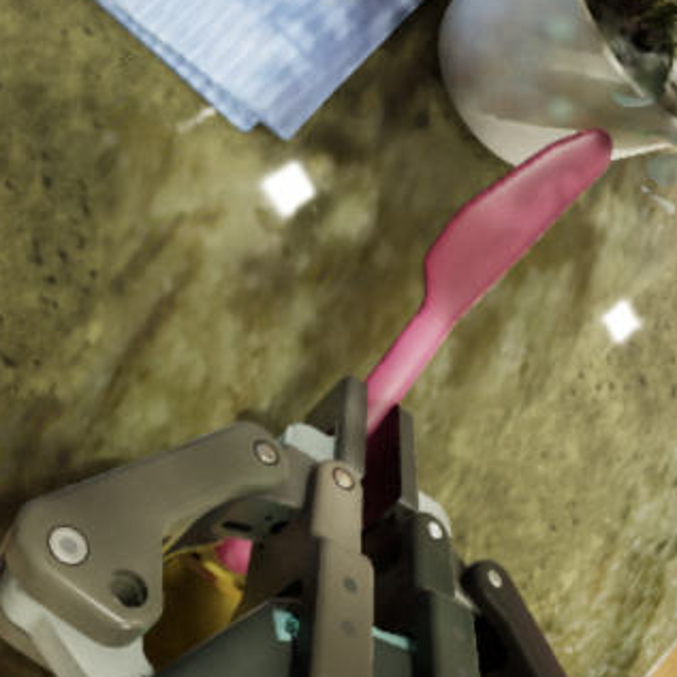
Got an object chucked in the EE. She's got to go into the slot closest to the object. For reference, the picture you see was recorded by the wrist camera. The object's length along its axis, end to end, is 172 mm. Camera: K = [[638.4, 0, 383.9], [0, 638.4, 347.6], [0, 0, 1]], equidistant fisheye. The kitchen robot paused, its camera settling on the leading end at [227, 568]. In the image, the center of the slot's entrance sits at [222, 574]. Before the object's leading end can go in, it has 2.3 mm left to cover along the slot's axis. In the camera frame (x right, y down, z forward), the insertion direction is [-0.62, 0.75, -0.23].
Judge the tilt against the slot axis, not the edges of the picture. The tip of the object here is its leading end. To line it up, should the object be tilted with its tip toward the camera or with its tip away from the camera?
Tilt it 12° with its tip toward the camera.

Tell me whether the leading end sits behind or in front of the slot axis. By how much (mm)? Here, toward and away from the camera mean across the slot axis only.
Can't tell exactly from this view: somewhere between 6.0 mm in front and 7.0 mm behind. I'd look again from closer, or from another side.

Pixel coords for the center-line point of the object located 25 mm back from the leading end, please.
[279, 506]

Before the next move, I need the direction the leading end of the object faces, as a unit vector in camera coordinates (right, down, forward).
[-0.63, 0.77, -0.02]

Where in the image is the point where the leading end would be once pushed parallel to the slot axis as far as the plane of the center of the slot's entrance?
[222, 574]

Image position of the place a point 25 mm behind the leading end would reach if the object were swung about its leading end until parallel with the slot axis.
[280, 503]

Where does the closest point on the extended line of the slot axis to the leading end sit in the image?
[226, 568]
